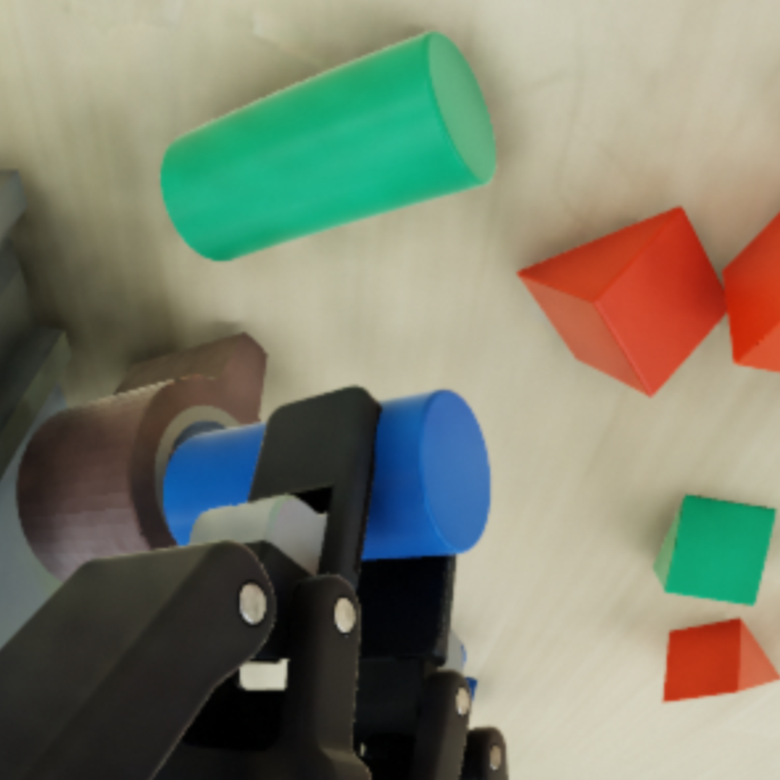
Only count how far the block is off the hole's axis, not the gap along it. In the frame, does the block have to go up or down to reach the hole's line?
It has to go up in the frame.
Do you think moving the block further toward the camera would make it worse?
Yes
